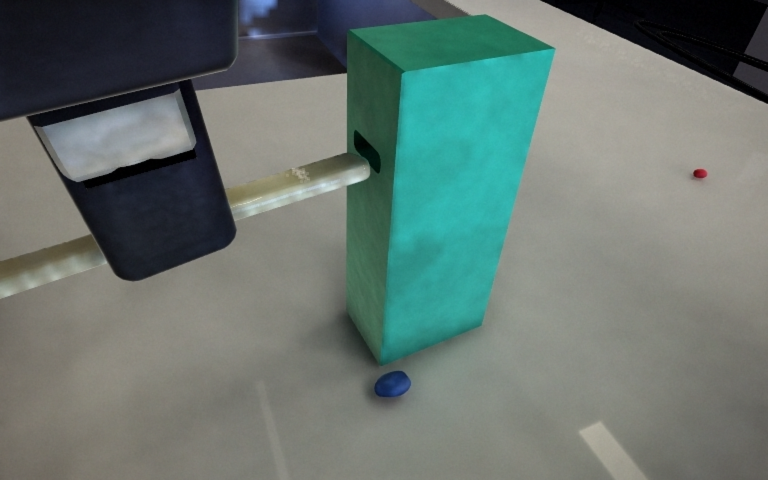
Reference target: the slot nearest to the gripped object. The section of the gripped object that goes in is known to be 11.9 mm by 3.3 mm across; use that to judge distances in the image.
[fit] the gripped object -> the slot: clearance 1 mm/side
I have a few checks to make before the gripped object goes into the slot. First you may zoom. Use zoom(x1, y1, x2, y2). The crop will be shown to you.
zoom(210, 30, 490, 310)
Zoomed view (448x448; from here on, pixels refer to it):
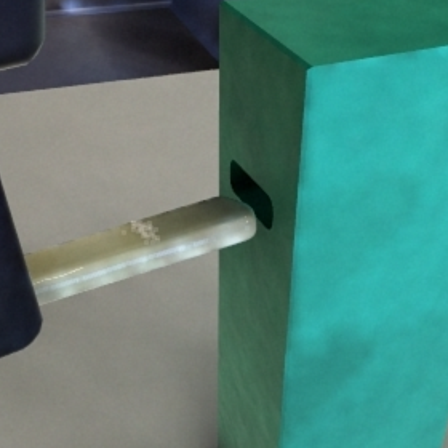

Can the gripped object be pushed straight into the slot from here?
Not yet. Swing the gripped object's rear end 4° up in the image, pivoting on its leading end. Roll it 12° clockwise, as seen from its rear end. Move the gripped object 0.23 cm up in the image and 0.14 cm farther from the camera. Then guide it straight in.
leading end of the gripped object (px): (249, 211)
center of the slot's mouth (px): (250, 194)
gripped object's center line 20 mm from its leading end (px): (114, 253)
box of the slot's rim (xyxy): [229, 160, 273, 229]
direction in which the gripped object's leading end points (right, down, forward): [0.87, -0.33, 0.36]
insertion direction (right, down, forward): [0.89, -0.26, 0.38]
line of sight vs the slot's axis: 67°
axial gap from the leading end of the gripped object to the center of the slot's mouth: 0.13 cm
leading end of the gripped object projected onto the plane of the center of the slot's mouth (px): (257, 209)
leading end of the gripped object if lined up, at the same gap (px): (242, 196)
